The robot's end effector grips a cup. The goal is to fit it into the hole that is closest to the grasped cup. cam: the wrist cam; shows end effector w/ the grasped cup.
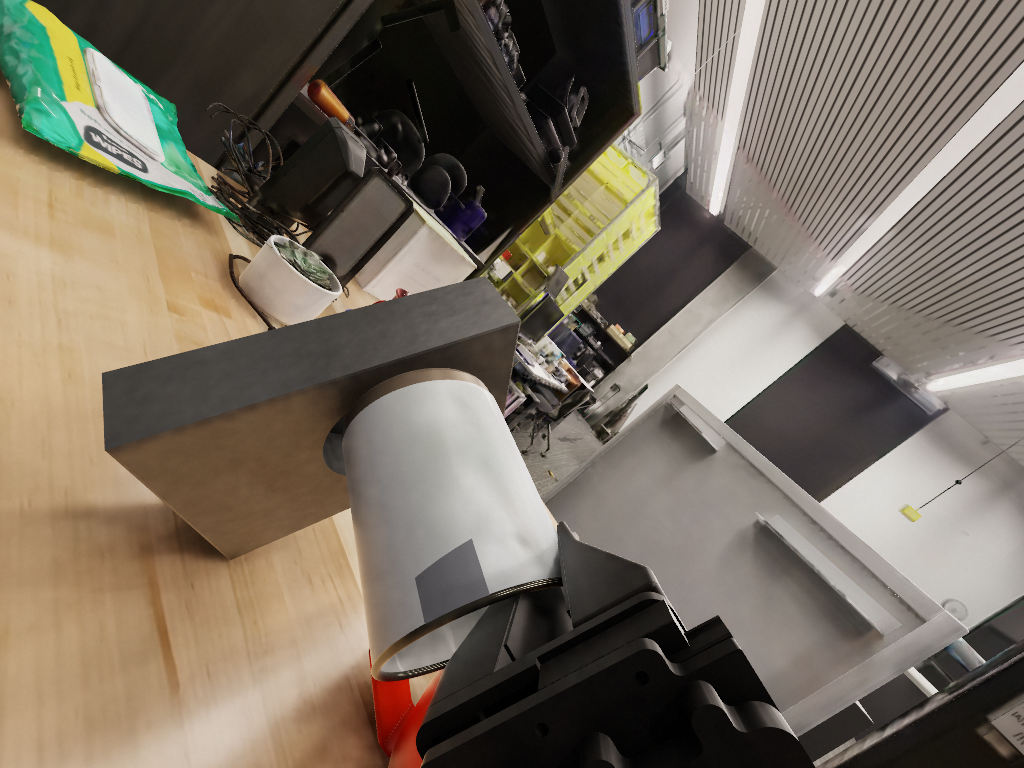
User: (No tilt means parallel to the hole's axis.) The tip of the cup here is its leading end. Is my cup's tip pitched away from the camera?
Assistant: Yes.
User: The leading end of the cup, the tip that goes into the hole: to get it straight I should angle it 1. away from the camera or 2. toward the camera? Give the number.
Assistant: 2
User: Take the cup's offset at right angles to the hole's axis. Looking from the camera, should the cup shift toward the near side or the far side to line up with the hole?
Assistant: Far side
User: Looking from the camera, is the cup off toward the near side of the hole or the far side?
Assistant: Near side
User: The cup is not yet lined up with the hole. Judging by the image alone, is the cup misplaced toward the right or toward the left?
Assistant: Toward the right
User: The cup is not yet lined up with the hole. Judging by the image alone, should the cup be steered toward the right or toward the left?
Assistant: Toward the left
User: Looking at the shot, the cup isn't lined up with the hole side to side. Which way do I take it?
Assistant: Left
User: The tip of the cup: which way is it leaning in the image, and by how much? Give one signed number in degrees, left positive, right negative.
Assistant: -9°
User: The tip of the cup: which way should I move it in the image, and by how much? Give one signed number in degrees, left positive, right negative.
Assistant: 9°
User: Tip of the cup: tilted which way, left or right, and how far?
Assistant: 9° to the right
